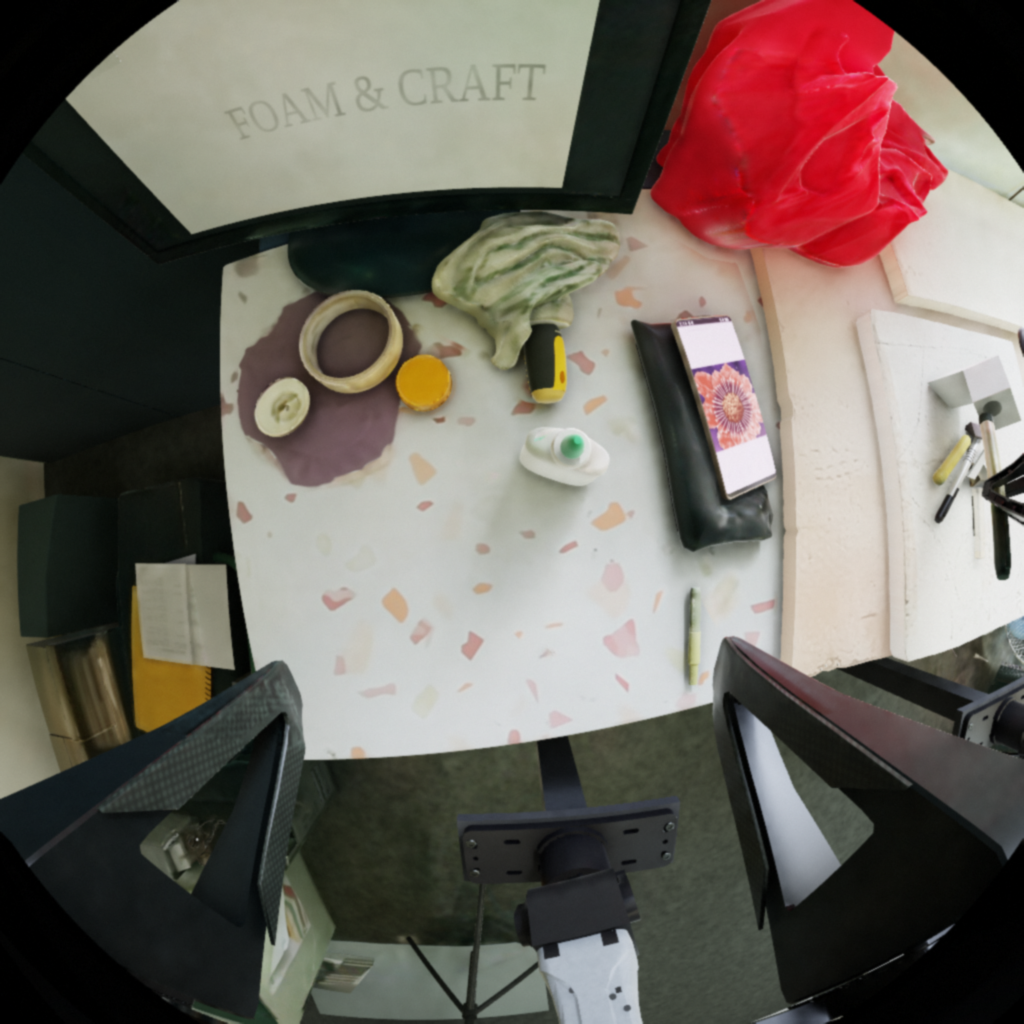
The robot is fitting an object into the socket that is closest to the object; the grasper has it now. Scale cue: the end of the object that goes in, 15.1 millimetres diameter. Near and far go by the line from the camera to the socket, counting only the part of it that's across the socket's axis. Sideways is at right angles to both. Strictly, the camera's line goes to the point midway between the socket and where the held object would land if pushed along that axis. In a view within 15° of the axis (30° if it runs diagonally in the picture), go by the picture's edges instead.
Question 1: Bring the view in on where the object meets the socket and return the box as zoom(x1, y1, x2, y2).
zoom(920, 390, 1020, 490)
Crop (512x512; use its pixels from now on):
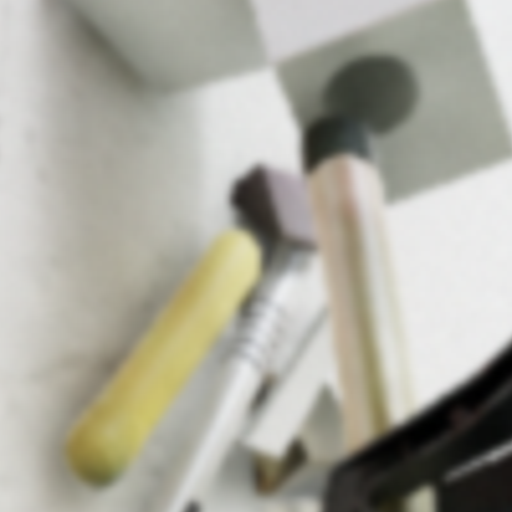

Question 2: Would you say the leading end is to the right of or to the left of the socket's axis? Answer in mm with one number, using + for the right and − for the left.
-9.5

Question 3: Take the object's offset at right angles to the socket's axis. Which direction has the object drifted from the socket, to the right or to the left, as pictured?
It has drifted to the left.

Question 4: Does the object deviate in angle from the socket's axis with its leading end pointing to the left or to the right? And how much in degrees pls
Right, 3.6°

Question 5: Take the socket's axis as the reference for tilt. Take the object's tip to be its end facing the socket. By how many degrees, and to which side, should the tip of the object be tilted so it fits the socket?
3.6° to the left
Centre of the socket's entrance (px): (370, 96)
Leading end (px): (333, 134)
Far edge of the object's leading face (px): (340, 158)
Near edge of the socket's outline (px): (359, 58)
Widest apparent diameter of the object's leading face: 67 px
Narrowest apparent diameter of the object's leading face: 51 px
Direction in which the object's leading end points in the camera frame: [0.38, -0.86, 0.35]
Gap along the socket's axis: 4.2 mm
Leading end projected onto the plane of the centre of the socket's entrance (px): (328, 116)
